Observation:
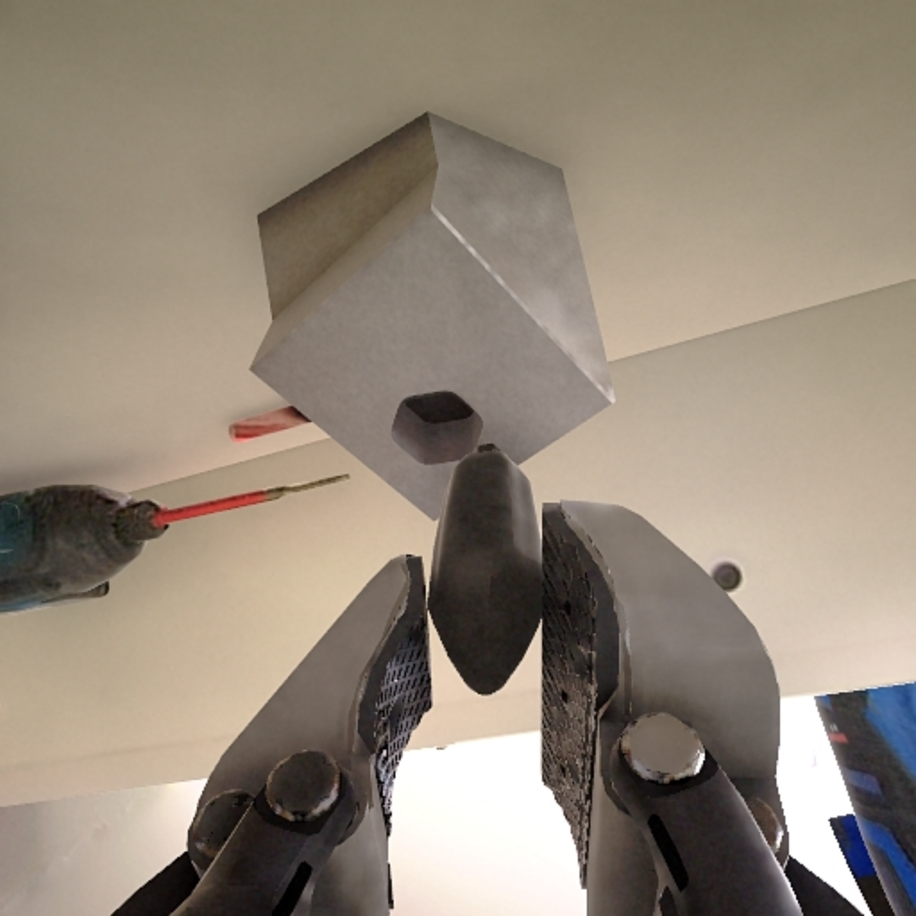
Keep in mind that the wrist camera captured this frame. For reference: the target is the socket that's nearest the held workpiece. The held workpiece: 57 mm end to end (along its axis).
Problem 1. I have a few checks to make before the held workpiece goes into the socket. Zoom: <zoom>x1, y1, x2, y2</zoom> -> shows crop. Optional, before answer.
<zoom>280, 350, 660, 730</zoom>
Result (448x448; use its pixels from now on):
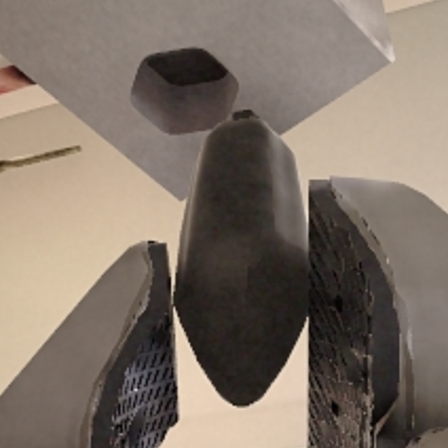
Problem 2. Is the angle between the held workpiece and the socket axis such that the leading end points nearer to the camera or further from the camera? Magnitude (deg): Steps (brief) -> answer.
Leading end at [244, 122]
50 mm back along its center line: [242, 354]
If it were straight, that would be at [240, 357]
The difference has a component of 3.8 px nearer to the camera
At about 4.96 px/mm, that's 3.8 / 4.96 = 0.8 mm
Its rear end leans asin(0.8 / 50) = 1° that way, so its leading end points further from the camera
Final answer: 1° further
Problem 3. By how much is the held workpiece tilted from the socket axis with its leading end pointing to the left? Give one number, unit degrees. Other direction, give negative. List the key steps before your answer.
Leading end at [244, 122]
50 mm back along its center line: [242, 354]
If it were straight, that would be at [240, 357]
The difference has a component of 2.1 px to the right
At about 7.76 px/mm, that's 2.1 / 7.76 = 0.3 mm
Its rear end leans asin(0.3 / 50) = 0° that way
Final answer: 0
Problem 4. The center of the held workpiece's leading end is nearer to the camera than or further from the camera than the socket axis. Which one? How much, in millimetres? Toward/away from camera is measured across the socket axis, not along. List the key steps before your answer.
Leading end at [244, 122], socket at [183, 92]
Gap along the axis ≈ 4.3 mm
Pushed straight in, it lands at [244, 107]
Its miss has a component of 10.8 px further from the camera
Scale that way ≈ 4.62 px/mm
Offset = 10.8 / 4.62 = 2.3 mm
Final answer: 2.3 mm further
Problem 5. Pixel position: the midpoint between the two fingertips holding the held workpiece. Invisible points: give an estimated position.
[240, 252]
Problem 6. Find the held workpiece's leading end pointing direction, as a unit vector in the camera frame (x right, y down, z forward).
[0.04, -0.60, 0.80]
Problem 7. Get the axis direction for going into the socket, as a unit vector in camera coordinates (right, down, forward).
[0.04, -0.61, 0.79]
